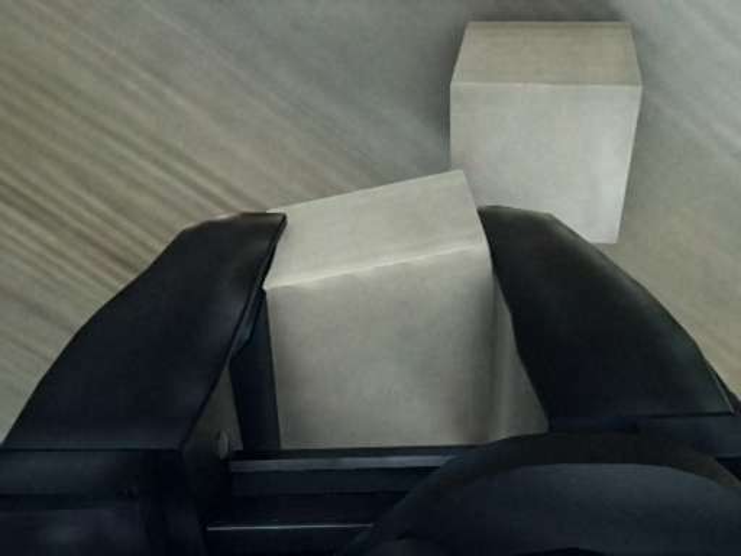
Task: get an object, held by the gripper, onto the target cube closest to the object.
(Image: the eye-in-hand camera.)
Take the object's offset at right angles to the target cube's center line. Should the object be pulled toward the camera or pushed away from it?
pulled

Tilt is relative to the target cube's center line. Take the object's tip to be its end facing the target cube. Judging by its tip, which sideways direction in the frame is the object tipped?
Left

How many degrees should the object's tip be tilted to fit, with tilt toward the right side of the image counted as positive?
9°

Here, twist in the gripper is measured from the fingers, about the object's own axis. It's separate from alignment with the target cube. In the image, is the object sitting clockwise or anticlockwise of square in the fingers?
anticlockwise

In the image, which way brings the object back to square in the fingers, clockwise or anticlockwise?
clockwise

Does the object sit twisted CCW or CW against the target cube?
It sits twisted 11° CCW.

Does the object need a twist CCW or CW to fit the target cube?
It needs an 11° twist CW.

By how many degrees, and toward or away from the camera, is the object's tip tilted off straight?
15 degrees, away from the camera.

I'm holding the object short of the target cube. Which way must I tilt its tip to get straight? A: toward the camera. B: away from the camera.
A
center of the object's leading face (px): (384, 278)
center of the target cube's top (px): (537, 168)
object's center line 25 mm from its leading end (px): (384, 366)
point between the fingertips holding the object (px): (382, 283)
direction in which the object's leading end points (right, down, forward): [0.02, -0.41, 0.91]
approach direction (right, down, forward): [0.20, -0.61, 0.77]
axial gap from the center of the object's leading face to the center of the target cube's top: 23.5 mm
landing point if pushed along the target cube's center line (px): (409, 196)
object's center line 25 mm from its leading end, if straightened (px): (347, 402)
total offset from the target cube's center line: 22.3 mm
